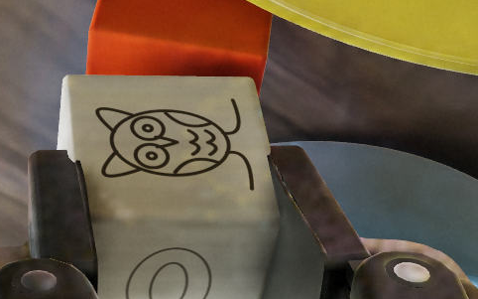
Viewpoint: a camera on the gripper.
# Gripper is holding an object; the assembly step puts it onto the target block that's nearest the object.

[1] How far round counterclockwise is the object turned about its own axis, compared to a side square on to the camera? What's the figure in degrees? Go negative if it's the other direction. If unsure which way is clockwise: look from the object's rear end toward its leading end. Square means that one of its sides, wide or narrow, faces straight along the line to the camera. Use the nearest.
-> -12

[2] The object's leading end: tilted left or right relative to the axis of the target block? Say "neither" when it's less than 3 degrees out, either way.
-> Left

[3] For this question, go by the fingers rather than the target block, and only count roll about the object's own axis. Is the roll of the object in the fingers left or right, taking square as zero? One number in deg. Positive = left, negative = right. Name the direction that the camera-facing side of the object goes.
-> -1

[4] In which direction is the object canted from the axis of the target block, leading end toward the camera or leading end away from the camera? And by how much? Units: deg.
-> 0 degrees

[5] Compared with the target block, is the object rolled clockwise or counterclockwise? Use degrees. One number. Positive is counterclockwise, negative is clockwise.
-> -1

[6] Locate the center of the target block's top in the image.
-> (167, 111)

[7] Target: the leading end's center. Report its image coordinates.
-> (148, 141)

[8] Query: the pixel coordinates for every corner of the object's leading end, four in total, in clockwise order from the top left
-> (62, 71), (255, 73), (222, 203), (51, 202)

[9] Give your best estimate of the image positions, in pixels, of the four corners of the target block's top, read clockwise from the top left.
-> (87, 29), (268, 57), (240, 184), (78, 158)

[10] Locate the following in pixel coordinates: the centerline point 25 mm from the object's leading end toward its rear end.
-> (164, 262)

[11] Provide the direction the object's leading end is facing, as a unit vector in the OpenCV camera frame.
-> [-0.05, -0.75, 0.66]

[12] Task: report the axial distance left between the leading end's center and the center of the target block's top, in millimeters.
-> 8 mm

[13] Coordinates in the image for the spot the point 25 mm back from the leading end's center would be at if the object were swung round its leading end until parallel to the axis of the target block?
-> (124, 257)

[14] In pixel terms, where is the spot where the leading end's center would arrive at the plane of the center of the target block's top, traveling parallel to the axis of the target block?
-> (154, 108)
